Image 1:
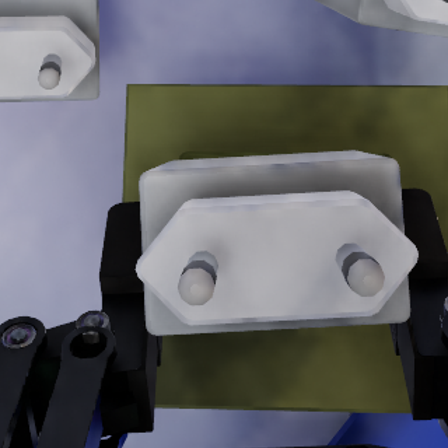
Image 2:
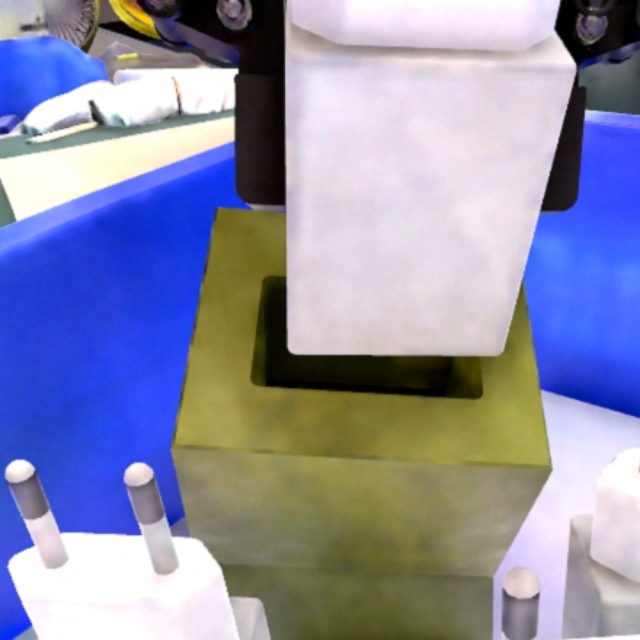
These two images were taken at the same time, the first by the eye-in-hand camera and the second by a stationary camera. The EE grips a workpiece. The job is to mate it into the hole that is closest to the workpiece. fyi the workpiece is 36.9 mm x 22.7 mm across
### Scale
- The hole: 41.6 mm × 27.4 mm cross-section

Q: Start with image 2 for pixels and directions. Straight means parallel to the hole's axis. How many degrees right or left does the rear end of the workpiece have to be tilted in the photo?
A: 2° right.
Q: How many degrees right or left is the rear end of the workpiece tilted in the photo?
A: 2° left.
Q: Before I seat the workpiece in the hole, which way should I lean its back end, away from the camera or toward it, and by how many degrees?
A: Toward the camera, by 8 degrees.
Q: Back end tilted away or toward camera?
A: away
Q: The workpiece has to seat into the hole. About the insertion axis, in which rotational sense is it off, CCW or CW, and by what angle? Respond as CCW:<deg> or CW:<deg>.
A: CCW:4
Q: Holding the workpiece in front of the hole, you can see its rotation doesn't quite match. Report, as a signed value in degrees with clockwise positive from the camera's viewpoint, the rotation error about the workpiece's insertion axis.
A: -4 degrees
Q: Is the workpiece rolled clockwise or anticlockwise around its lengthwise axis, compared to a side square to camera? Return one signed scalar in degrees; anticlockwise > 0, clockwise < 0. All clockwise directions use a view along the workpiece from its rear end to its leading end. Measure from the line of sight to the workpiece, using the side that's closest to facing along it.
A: 9
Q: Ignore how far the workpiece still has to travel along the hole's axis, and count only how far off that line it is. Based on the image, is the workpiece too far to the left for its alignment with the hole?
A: No
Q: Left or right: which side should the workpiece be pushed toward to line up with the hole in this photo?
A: left
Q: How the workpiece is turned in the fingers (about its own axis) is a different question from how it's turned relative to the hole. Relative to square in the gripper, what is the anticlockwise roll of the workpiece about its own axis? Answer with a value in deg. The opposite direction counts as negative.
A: 0
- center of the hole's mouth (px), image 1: [285, 224]
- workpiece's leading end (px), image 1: [267, 217]
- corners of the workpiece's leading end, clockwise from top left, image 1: [164, 160], [362, 149], [371, 274], [170, 285]
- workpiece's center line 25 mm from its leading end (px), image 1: [269, 230]
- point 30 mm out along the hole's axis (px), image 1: [288, 212]
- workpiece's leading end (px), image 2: [391, 315]
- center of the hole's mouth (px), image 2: [368, 334]
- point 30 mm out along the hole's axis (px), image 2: [385, 205]
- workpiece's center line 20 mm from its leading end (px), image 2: [402, 217]
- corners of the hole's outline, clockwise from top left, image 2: [263, 274], [473, 289], [484, 400], [249, 385]
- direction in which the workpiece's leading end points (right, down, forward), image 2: [-0.06, 0.69, 0.72]
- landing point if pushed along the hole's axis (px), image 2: [387, 339]
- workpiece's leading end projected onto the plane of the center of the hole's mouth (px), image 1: [267, 219]
